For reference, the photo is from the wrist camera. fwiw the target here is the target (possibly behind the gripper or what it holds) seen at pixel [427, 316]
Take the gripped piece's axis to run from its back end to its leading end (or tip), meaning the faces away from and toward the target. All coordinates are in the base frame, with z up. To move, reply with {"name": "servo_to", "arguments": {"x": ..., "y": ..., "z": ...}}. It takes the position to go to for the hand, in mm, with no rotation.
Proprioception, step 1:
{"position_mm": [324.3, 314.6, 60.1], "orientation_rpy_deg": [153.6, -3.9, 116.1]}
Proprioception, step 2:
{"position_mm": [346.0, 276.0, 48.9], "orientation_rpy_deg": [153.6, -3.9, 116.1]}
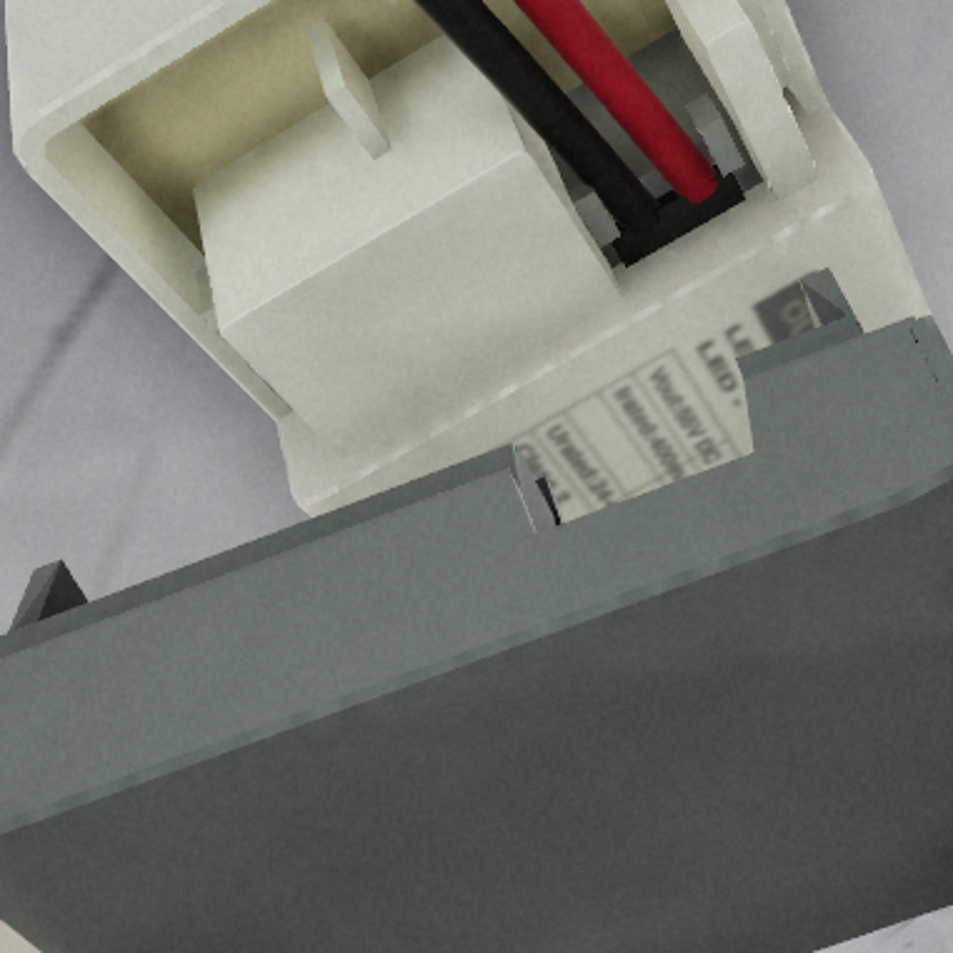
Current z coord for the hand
48.9 mm
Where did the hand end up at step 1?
[324.3, 314.6, 60.1]
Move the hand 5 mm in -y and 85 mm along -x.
{"name": "servo_to", "arguments": {"x": 261.0, "y": 271.0, "z": 48.9}}
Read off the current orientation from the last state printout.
[153.6, -3.9, 116.1]
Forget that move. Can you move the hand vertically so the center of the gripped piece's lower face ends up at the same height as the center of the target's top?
{"name": "servo_to", "arguments": {"x": 346.0, "y": 276.0, "z": 26.0}}
